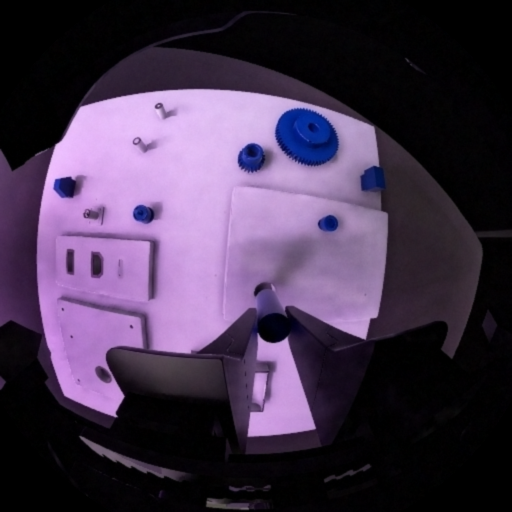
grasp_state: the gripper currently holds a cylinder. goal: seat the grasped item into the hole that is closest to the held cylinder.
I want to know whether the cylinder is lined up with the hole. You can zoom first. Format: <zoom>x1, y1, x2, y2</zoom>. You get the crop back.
<zoom>220, 240, 320, 340</zoom>
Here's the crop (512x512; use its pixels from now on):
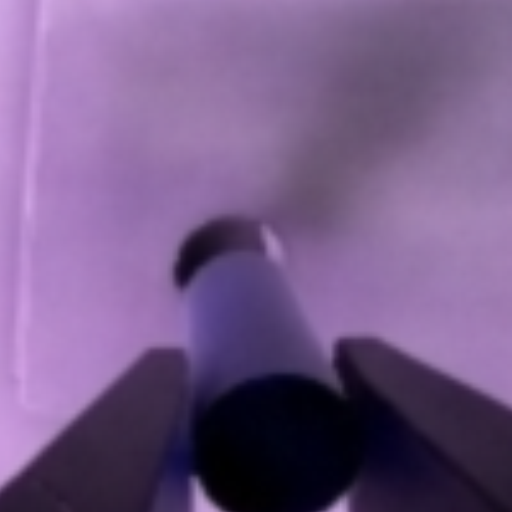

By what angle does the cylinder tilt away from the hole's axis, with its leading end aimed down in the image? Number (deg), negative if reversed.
-1

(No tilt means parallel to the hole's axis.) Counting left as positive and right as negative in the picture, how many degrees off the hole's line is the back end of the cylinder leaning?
6°

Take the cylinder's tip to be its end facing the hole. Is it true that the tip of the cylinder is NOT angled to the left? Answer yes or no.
yes
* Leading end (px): (241, 306)
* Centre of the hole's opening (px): (230, 270)
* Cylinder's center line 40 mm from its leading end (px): (268, 415)
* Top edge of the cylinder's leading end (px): (241, 250)
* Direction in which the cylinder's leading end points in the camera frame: [-0.01, -0.06, 1.00]

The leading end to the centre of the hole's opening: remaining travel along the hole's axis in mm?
Unclear at this size: about 4 to 20 mm. A closer look would help.
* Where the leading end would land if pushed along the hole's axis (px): (221, 278)
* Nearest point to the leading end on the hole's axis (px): (251, 298)
